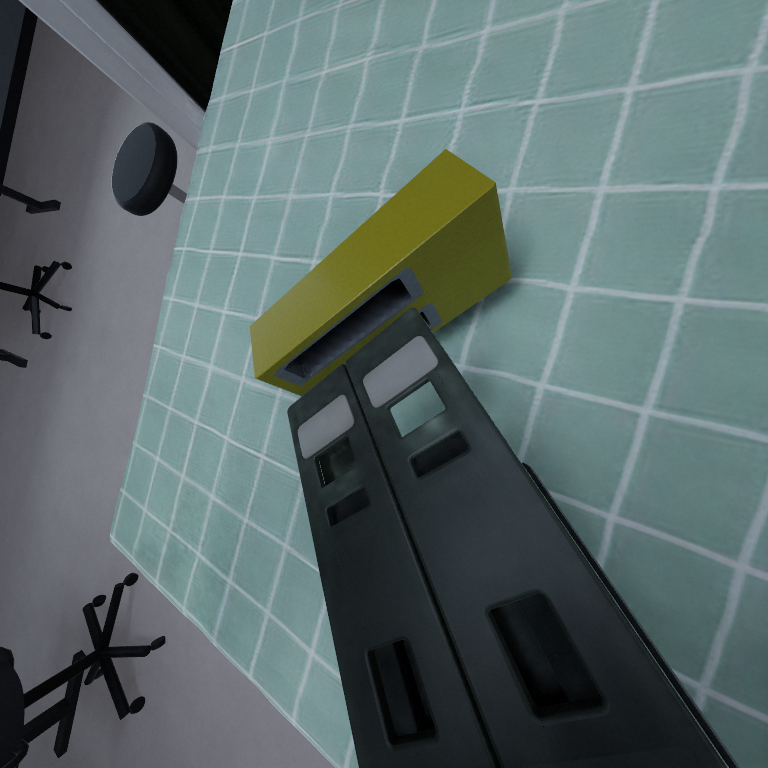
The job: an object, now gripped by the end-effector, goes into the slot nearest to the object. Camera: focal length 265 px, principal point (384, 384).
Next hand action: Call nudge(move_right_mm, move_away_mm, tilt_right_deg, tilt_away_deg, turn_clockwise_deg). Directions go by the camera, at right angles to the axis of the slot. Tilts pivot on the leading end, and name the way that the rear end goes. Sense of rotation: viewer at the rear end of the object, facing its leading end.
nudge(2.3, 7.4, -1, 0, 3)
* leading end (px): (351, 366)
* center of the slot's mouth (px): (346, 334)
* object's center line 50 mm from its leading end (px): (409, 510)
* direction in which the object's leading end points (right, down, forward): [-0.36, -0.77, 0.52]
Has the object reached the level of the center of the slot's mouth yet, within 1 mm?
no
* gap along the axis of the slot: 22.9 mm
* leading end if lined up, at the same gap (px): (362, 375)
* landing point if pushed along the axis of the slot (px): (336, 324)
